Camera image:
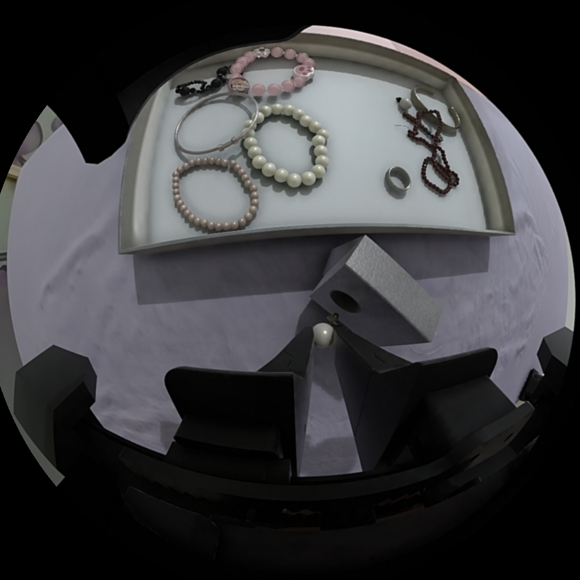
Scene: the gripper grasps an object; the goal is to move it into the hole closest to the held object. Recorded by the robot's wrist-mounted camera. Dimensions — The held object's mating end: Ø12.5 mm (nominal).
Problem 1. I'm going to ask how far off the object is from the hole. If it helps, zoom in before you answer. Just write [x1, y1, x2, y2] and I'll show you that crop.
[290, 270, 390, 370]
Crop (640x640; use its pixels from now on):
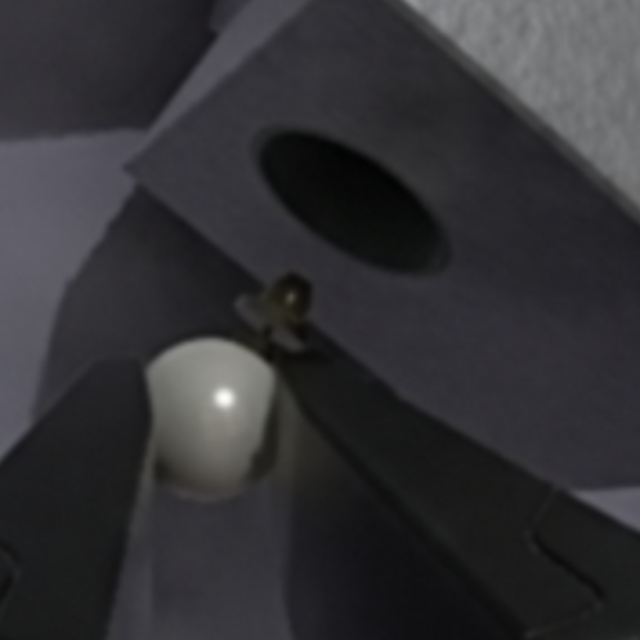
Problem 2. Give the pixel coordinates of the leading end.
(302, 278)
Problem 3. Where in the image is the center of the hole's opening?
(348, 204)
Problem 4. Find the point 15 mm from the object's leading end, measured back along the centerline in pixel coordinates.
(201, 430)
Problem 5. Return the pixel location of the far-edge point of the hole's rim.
(325, 240)
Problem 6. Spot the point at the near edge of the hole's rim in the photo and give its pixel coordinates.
(375, 162)
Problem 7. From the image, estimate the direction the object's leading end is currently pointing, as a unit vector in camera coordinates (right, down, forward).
[0.58, -0.78, 0.22]
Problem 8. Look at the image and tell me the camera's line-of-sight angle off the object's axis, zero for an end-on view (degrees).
75
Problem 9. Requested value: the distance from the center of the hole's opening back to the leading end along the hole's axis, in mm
5.0
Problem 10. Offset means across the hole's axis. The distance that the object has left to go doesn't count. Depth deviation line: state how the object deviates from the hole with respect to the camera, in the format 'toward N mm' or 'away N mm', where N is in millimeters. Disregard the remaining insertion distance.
away 6.3 mm
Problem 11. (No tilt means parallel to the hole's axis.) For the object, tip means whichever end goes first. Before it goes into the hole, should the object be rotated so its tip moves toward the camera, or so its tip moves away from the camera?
It should be rotated so its tip moves away from the camera.
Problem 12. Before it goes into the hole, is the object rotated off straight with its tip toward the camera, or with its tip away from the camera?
It's rotated with its tip toward the camera.
